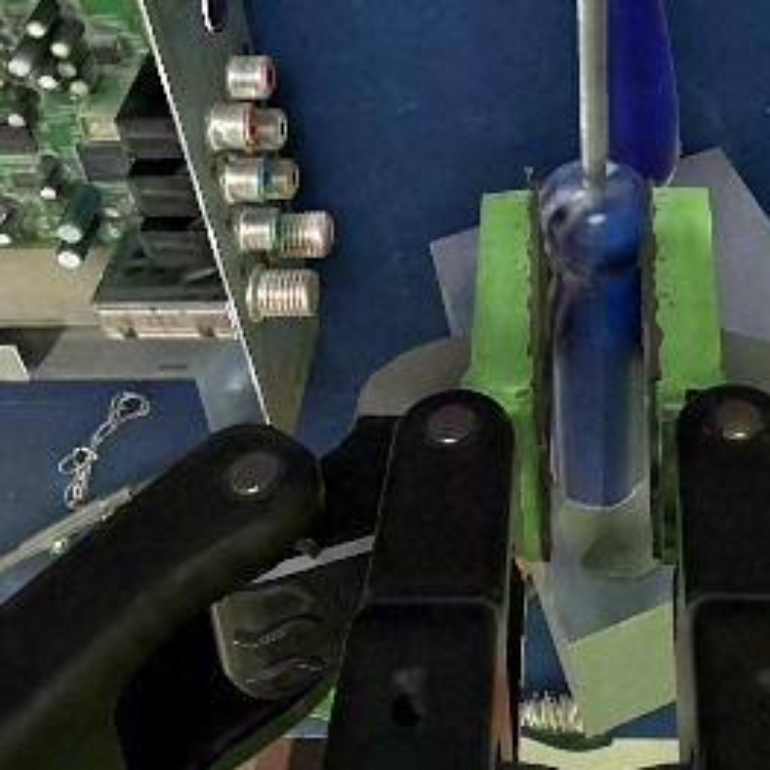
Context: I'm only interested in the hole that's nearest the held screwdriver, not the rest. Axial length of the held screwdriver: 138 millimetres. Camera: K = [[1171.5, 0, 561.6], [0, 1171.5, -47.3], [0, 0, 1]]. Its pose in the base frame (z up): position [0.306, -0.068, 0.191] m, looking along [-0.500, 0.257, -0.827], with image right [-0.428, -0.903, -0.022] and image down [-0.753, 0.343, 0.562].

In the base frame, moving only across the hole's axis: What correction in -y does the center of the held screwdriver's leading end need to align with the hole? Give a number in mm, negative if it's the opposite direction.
2

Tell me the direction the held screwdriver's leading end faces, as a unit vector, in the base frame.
[-0.91, 0.41, 0.02]

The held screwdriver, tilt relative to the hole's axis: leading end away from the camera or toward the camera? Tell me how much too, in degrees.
0°

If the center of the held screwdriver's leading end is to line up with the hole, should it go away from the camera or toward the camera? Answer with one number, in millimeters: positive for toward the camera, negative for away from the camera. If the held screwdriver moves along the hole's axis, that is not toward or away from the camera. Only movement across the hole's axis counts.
-3

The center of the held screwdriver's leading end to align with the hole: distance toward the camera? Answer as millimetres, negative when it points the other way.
-3

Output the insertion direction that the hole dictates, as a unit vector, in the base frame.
[-0.94, 0.33, 0.00]

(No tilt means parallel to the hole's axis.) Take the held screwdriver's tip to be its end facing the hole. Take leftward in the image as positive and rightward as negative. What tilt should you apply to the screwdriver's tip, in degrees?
-5°

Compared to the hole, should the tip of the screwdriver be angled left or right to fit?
Right.

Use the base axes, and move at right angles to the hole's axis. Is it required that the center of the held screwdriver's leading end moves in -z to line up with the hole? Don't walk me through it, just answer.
yes

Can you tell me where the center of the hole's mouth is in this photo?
(619,519)

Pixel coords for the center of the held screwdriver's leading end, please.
(598,471)

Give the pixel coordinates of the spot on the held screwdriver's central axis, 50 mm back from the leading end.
(595,239)

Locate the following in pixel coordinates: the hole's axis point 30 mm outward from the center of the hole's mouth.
(604,407)

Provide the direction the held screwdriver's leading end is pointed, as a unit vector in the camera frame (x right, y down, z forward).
[0.02, 0.84, 0.55]

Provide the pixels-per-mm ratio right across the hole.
6.2

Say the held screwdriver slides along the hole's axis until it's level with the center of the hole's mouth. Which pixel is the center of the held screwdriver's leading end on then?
(607,537)
